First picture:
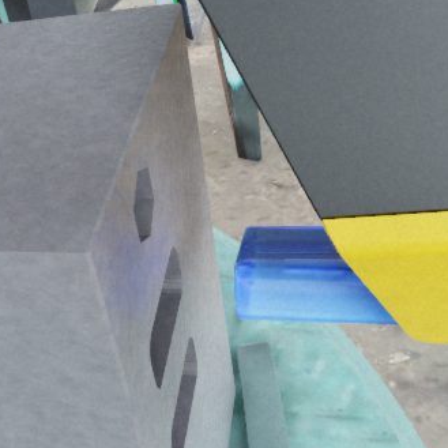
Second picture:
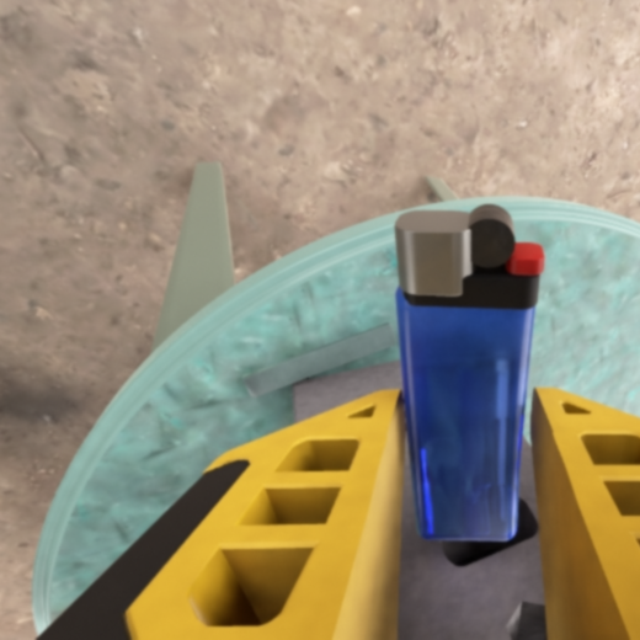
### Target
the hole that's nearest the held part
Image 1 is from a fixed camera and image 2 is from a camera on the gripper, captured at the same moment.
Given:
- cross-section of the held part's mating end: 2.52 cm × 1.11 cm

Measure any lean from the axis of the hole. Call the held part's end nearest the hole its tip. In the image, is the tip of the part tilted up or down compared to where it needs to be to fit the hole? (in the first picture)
down
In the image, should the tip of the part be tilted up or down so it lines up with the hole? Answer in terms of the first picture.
up
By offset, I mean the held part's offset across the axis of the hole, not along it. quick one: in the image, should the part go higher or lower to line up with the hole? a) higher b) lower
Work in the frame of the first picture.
b
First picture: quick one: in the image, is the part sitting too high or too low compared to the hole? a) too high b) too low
a
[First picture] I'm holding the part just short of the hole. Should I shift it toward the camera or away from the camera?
I should shift it toward the camera.
